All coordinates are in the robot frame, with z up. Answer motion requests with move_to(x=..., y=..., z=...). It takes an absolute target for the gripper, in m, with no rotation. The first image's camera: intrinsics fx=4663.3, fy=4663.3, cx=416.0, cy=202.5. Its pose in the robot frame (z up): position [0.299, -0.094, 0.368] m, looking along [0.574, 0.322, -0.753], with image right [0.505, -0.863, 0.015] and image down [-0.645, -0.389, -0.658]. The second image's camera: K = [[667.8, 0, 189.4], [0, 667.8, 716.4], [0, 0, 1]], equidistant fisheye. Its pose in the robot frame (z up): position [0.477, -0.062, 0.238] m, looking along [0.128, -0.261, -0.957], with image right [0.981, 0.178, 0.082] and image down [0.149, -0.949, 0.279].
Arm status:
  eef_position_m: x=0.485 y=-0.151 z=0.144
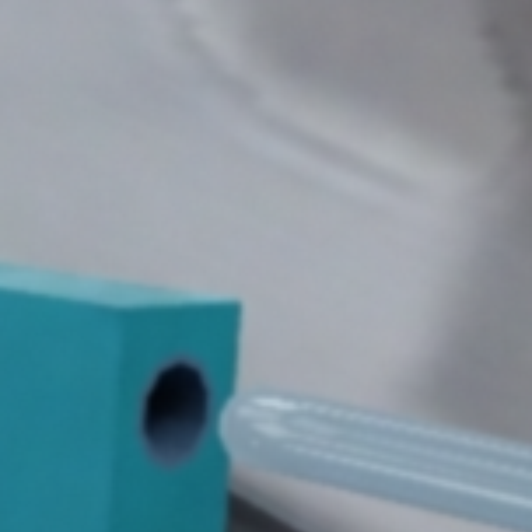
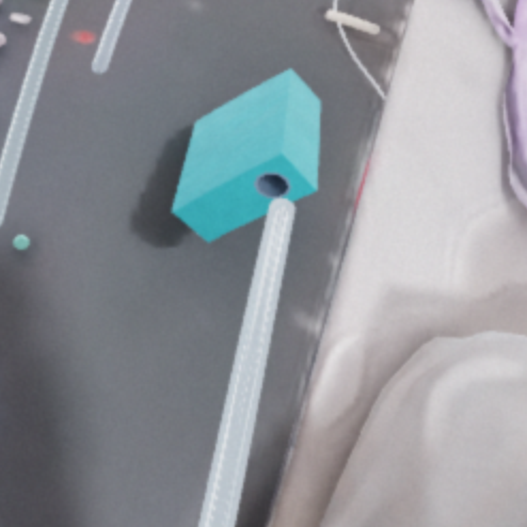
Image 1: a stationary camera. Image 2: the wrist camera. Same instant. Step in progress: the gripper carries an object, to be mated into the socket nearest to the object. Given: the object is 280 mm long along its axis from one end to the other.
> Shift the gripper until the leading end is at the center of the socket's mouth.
move_to(x=0.481, y=-0.148, z=0.148)
